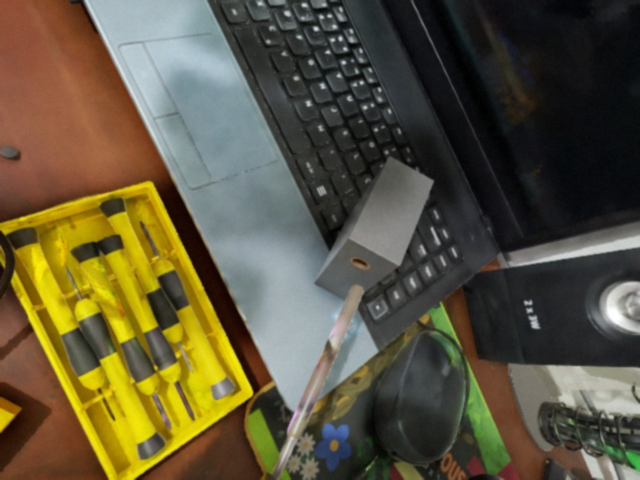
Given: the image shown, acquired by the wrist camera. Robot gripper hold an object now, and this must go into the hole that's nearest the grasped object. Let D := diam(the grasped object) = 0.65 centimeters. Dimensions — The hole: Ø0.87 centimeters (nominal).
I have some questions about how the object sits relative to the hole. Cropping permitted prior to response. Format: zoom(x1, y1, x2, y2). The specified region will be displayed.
zoom(310, 240, 420, 350)
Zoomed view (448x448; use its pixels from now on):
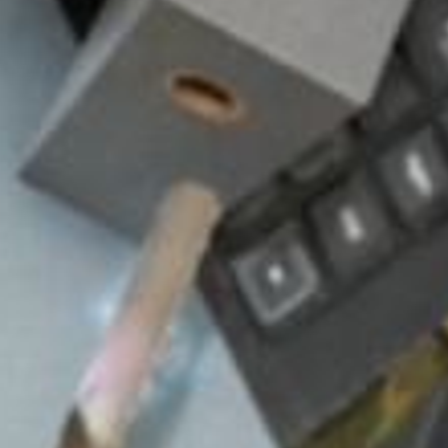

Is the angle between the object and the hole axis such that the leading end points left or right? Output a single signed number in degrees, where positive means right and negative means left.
0

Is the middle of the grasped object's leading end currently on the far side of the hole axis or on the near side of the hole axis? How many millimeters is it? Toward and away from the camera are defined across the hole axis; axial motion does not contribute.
far side, 1.7 mm
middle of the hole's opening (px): (203, 96)
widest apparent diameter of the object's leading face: 53 px
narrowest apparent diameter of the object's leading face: 21 px
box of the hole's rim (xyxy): [171, 75, 236, 116]
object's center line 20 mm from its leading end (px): (134, 337)
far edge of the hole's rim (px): (197, 110)
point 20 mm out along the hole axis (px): (140, 232)
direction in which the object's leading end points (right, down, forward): [0.42, -0.78, 0.46]
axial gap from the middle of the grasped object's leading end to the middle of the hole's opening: 11.4 mm
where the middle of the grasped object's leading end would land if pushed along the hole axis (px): (232, 115)
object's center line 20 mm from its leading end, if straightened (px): (133, 337)
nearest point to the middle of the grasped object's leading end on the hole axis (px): (168, 172)
